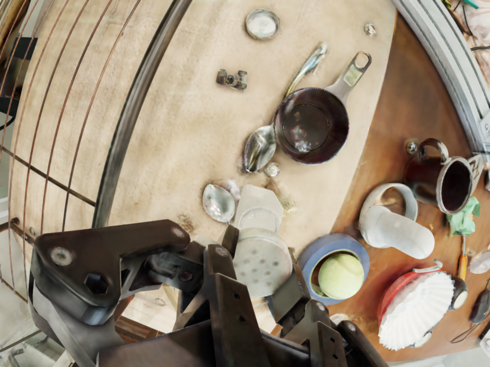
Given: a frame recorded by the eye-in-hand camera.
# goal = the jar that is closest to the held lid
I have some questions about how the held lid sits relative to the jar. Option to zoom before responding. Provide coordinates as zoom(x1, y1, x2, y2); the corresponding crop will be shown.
zoom(160, 170, 320, 330)
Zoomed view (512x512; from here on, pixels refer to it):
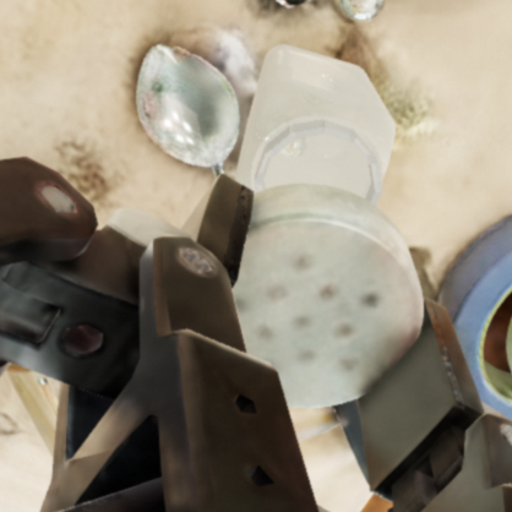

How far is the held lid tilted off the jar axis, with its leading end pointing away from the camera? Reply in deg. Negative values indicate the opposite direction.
-1

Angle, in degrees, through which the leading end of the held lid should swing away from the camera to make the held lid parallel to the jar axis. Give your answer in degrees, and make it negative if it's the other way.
1

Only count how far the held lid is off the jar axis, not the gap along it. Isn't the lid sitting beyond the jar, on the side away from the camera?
No

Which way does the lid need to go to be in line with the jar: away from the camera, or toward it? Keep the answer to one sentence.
It needs to go away from the camera.
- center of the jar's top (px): (318, 188)
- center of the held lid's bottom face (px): (305, 278)
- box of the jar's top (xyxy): [255, 127, 381, 246]
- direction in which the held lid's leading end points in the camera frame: [0.03, -0.17, 0.98]
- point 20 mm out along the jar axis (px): (322, 215)
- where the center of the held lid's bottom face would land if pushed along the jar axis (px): (297, 166)
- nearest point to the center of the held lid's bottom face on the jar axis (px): (334, 307)
